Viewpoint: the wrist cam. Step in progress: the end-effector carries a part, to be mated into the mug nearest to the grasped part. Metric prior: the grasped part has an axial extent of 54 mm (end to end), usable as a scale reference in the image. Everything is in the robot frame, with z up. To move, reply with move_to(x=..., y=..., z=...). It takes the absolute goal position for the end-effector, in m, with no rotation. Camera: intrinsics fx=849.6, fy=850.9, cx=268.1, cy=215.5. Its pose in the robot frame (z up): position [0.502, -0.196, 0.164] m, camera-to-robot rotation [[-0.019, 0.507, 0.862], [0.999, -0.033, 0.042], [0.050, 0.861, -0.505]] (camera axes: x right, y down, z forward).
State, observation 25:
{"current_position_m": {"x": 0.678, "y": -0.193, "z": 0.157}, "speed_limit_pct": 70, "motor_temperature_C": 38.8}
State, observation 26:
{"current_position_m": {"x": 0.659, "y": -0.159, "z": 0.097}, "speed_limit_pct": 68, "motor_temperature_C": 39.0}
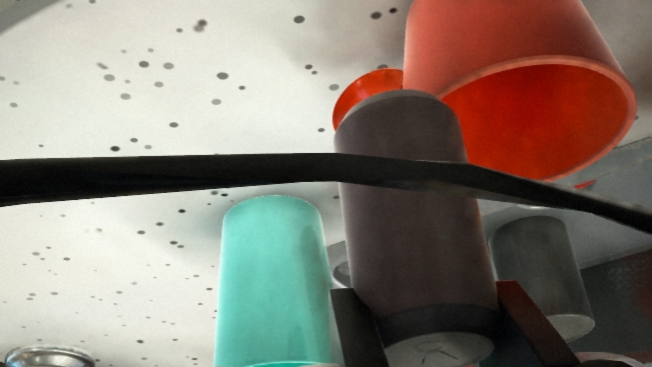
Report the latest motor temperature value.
39.0 C
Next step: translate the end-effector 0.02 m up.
move_to(x=0.659, y=-0.159, z=0.117)
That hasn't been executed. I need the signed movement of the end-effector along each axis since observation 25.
{"x": -0.019, "y": 0.034, "z": -0.060}
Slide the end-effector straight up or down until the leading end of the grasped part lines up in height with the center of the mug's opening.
move_to(x=0.659, y=-0.159, z=0.085)
